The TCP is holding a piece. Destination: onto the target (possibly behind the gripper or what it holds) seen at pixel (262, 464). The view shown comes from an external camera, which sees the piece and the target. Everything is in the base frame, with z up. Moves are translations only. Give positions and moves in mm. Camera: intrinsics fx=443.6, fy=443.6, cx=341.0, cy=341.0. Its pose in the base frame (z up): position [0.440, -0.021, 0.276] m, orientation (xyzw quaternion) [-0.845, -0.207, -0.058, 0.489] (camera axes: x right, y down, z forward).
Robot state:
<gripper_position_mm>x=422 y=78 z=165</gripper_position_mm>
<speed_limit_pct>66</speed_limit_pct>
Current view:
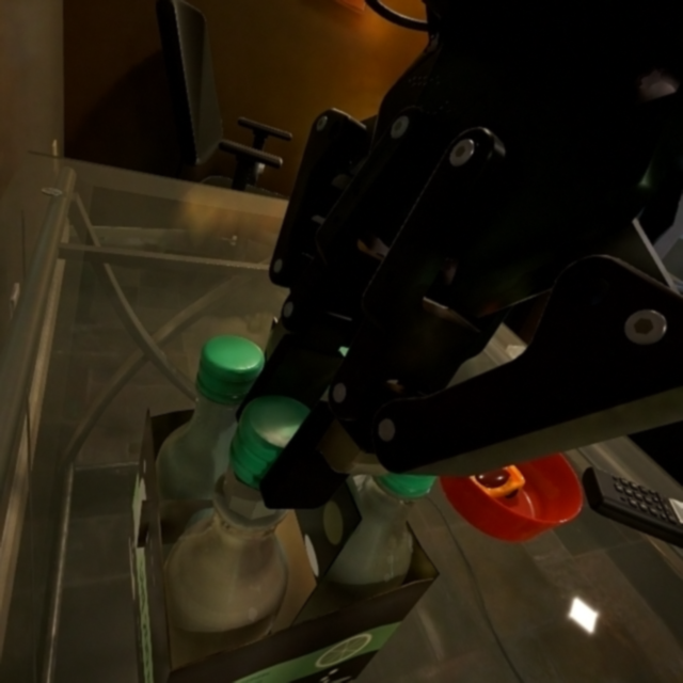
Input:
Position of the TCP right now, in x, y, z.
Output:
x=422 y=78 z=165
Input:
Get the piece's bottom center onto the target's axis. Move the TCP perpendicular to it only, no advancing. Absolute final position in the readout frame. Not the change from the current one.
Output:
x=421 y=77 z=165
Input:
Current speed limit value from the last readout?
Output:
66%
